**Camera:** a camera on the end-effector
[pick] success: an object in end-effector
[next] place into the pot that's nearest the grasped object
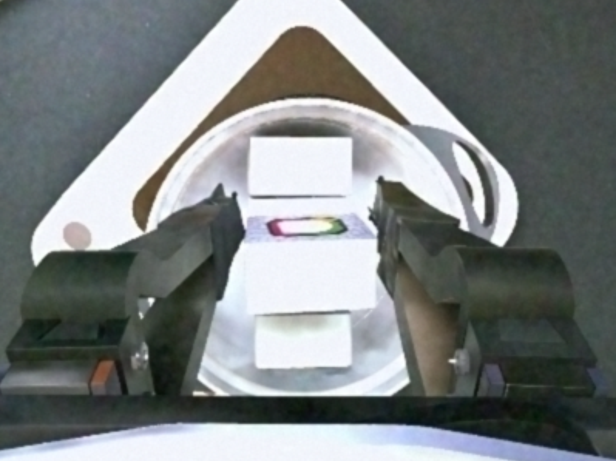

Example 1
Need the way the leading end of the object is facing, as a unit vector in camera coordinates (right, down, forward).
[-0.09, -0.24, 0.97]
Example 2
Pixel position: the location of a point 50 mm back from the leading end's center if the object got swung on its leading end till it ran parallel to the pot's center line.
(315, 276)
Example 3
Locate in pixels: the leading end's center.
(302, 244)
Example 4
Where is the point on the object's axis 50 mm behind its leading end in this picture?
(319, 292)
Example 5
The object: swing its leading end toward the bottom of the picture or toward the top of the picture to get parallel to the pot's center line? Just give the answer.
Down
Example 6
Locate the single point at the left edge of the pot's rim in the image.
(148, 267)
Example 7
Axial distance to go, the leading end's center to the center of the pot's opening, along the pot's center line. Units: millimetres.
Unclear from nearly end-on: probably 0 to 11 mm. A look from the side would help.
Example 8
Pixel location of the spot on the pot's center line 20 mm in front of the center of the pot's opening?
(314, 277)
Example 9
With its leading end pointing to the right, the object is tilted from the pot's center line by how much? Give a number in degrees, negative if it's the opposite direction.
-1
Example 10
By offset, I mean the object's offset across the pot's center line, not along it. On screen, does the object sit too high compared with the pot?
Yes
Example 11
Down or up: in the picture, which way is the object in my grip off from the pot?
up
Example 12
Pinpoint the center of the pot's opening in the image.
(310, 265)
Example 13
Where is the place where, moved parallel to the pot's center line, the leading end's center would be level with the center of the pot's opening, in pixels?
(301, 242)
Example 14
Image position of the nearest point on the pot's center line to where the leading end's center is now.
(311, 267)
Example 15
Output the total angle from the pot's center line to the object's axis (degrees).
5°
